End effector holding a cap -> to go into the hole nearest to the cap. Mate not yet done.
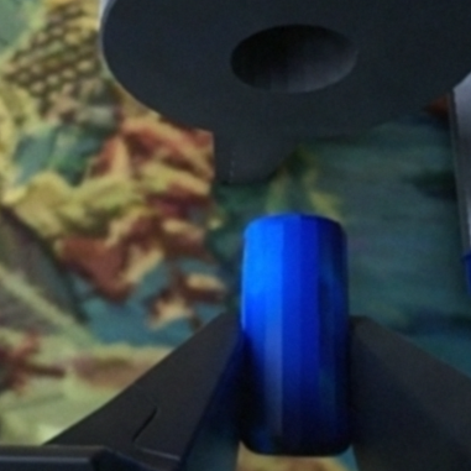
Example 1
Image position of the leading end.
(295, 230)
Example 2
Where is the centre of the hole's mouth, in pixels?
(292, 62)
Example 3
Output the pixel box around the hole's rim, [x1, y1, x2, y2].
[229, 24, 356, 92]
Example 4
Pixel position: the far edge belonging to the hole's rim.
(293, 92)
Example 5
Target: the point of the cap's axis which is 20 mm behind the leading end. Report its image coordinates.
(295, 347)
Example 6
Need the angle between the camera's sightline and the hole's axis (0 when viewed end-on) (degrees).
59
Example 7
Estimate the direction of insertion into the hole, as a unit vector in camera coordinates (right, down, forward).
[0.00, -0.95, 0.30]
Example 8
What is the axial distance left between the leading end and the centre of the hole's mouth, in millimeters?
28
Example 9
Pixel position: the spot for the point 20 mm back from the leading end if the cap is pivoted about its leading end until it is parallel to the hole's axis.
(298, 348)
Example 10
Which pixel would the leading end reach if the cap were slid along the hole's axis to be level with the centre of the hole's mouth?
(291, 84)
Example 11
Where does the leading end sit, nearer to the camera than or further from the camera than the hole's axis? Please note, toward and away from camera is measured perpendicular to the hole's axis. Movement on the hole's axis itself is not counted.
Further
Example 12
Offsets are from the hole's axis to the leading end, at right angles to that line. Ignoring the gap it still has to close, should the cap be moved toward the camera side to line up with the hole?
Yes
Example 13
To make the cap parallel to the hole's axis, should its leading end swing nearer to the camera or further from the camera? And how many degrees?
2° nearer
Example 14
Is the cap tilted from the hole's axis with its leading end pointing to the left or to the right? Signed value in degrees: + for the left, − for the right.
-1
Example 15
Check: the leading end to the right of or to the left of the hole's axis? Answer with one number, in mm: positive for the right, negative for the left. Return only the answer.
0
